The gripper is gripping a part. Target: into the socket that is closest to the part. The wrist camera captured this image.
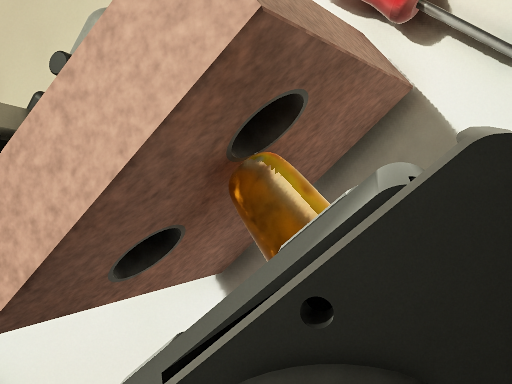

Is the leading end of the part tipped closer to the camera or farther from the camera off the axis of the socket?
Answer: Closer

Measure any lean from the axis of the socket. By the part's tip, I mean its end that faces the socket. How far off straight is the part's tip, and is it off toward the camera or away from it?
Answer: 9°, toward the camera

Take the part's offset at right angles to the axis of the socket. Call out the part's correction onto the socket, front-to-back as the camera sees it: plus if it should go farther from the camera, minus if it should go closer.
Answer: -6.1 mm

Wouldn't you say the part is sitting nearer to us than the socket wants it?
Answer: No
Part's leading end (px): (244, 163)
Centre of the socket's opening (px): (267, 126)
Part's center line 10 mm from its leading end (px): (265, 189)
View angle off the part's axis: 79°
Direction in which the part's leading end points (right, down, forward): [-0.62, -0.77, 0.14]
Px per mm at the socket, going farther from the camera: 1.3
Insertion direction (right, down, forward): [-0.59, -0.75, 0.29]
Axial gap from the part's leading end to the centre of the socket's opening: 0.0017 m
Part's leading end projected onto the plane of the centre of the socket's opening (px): (241, 158)
